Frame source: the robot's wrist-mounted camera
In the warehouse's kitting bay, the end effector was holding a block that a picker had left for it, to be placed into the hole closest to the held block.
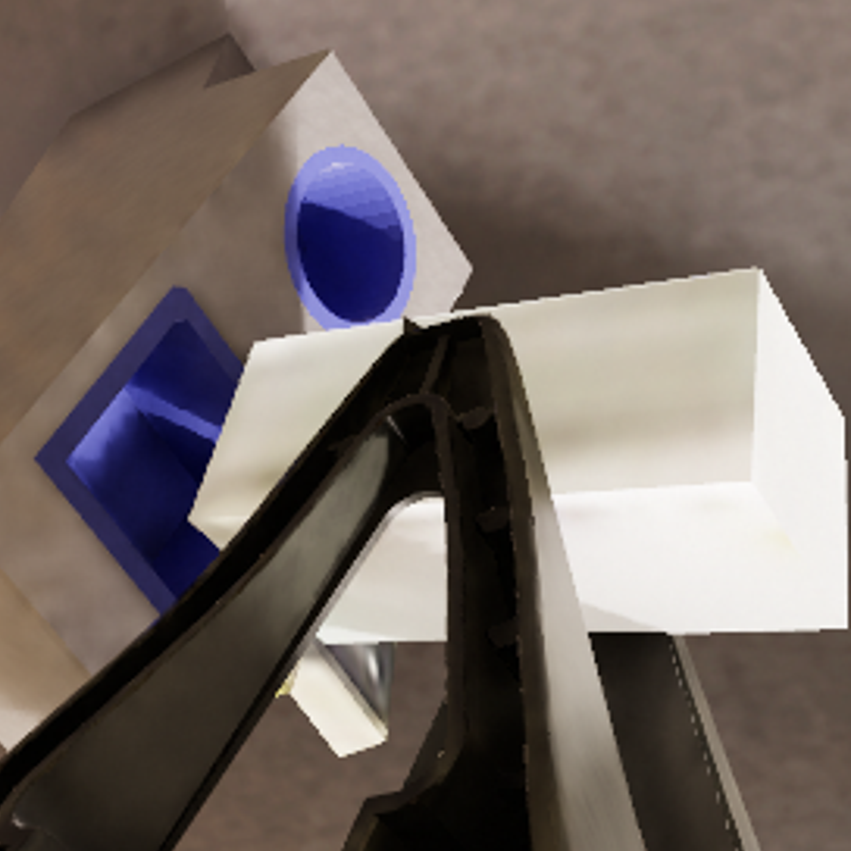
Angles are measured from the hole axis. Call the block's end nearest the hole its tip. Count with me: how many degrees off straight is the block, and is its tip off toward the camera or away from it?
9 degrees, toward the camera.

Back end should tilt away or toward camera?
toward

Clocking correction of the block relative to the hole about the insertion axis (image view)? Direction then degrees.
CW 13 deg

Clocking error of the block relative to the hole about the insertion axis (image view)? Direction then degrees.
CCW 13 deg

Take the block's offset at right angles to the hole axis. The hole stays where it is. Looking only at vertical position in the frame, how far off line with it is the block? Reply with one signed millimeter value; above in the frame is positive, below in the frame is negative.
-3 mm

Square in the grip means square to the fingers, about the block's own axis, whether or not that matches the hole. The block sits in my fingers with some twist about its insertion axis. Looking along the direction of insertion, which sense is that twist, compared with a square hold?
Counterclockwise

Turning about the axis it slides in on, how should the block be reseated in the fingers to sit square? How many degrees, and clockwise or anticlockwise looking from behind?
6 degrees clockwise

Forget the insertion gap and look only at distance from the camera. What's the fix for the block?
Move it toward the camera.

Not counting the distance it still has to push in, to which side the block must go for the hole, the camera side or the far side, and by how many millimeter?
To the camera side, 5 mm.

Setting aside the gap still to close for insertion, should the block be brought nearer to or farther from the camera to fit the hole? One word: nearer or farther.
nearer
